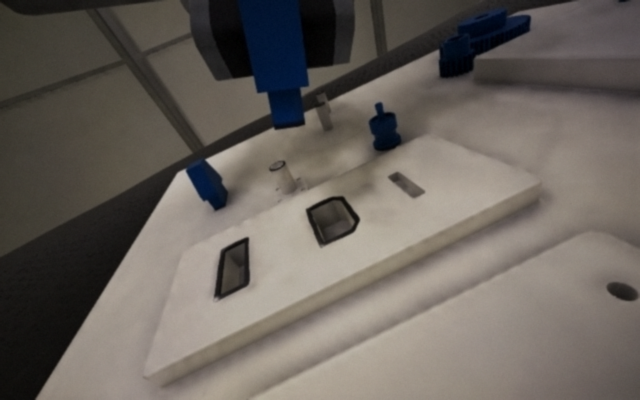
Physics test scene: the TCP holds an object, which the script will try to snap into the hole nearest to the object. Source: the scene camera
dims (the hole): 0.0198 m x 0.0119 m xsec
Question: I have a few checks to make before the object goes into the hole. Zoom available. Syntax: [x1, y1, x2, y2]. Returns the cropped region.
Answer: [110, 0, 450, 340]
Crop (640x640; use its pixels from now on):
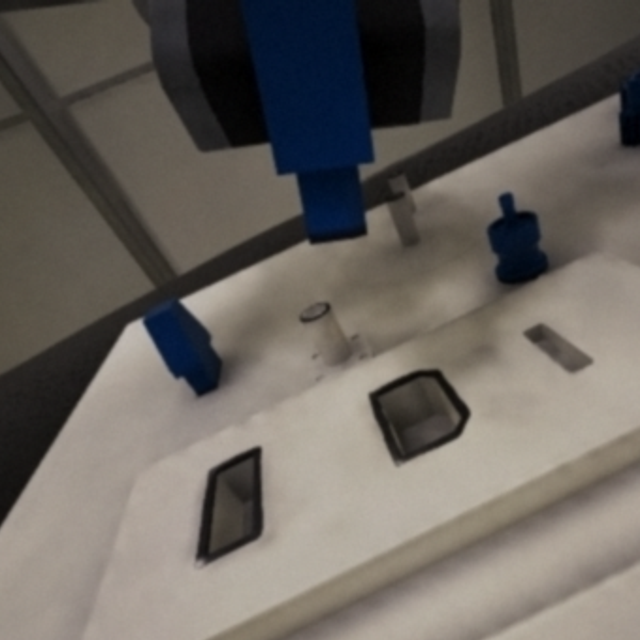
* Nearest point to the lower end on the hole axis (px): (341, 240)
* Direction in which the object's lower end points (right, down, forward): [0.12, 0.90, 0.43]
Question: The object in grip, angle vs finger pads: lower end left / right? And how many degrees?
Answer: 0°
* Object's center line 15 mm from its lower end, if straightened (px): (292, 127)
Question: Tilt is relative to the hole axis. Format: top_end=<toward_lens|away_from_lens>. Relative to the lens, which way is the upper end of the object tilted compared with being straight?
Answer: top_end=away_from_lens
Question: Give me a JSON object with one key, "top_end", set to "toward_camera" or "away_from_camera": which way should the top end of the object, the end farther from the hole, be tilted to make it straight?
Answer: {"top_end": "toward_camera"}
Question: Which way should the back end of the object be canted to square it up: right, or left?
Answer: It should be canted left.
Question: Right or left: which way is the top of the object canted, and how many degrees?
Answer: Right, 15 degrees
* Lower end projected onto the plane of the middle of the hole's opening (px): (412, 394)
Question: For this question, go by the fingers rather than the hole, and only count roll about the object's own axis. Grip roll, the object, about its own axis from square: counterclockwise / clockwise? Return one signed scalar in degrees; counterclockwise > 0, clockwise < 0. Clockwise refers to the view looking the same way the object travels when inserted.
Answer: 0
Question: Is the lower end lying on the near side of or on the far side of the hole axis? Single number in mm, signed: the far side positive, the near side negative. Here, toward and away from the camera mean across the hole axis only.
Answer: 4.5
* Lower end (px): (340, 232)
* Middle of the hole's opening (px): (417, 408)
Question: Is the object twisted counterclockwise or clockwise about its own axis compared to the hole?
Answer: Clockwise
